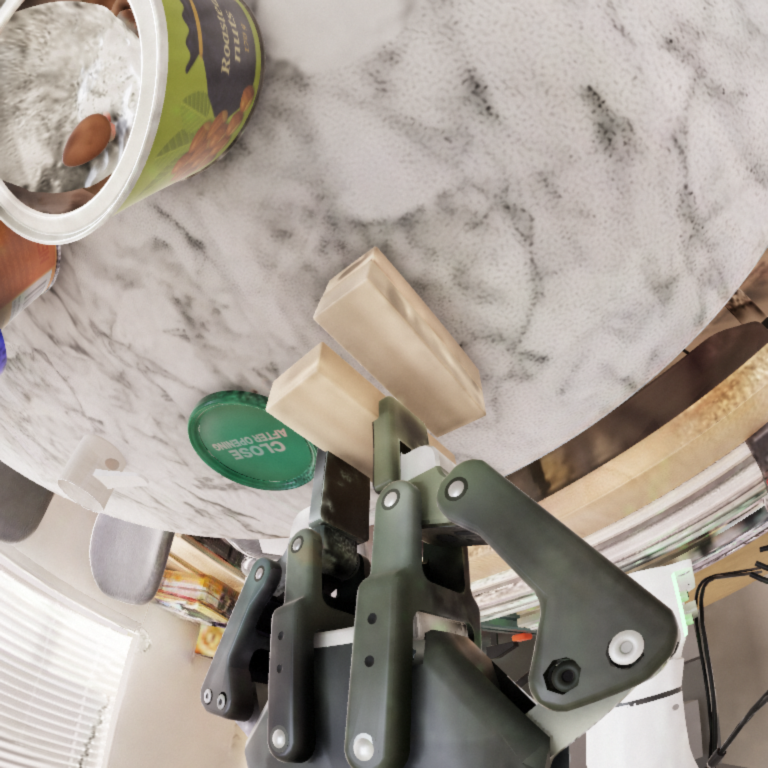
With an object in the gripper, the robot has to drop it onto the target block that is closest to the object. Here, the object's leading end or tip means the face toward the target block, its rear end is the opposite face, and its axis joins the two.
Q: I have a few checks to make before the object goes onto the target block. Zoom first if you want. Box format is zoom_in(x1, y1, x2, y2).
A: zoom_in(140, 150, 560, 570)
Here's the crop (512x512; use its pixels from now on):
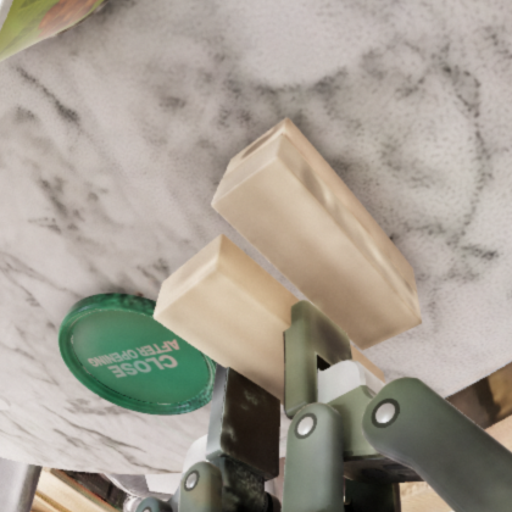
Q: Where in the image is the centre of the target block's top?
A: (326, 269)
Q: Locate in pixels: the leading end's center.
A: (283, 332)
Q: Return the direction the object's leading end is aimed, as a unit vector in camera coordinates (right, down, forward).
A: [-0.04, -0.64, 0.77]
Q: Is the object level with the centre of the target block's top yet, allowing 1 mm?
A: no
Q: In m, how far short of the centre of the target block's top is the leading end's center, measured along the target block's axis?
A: 0.0119 m
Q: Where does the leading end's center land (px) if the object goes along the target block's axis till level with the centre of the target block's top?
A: (286, 305)
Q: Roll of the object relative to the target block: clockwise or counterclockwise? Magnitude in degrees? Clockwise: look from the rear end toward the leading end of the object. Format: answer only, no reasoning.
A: 1.3° counterclockwise
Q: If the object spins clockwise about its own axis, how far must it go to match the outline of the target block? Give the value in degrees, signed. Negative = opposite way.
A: +1.3
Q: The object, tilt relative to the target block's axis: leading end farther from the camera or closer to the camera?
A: farther
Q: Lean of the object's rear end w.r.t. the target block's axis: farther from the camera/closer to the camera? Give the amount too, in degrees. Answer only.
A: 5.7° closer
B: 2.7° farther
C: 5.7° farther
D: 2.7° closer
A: D
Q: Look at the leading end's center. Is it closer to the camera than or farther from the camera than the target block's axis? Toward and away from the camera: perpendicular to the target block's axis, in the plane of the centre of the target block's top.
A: farther
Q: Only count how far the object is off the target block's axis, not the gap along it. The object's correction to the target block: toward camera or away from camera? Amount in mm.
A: Toward camera, 16.1 mm.
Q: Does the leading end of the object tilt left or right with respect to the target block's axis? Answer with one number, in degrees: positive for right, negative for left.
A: -6.0
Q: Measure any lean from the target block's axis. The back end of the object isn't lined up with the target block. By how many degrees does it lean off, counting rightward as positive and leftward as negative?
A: +6.0°
